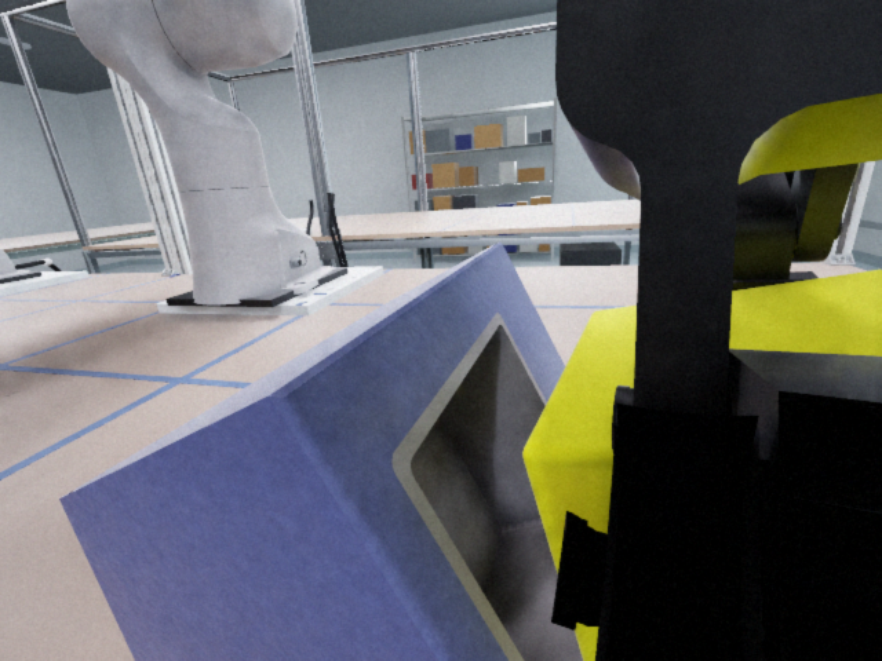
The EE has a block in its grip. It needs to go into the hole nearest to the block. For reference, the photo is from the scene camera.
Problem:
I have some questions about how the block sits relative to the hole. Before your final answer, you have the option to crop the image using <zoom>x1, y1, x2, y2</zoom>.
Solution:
<zoom>310, 151, 820, 661</zoom>
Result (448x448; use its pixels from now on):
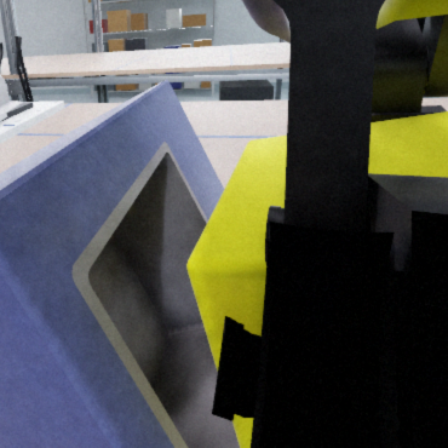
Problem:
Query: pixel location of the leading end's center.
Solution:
(251, 295)
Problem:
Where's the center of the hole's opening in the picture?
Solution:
(201, 303)
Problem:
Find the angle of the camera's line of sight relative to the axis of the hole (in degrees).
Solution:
68°
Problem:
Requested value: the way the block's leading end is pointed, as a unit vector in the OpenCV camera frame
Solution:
[-0.83, 0.13, 0.54]
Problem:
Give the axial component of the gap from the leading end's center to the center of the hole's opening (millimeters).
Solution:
10.8 mm
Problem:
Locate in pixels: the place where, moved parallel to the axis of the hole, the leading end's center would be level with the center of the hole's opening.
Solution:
(202, 306)
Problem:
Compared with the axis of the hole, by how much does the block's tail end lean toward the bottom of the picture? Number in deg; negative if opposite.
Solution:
15
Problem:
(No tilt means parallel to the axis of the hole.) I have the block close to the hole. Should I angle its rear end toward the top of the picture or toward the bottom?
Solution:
Top
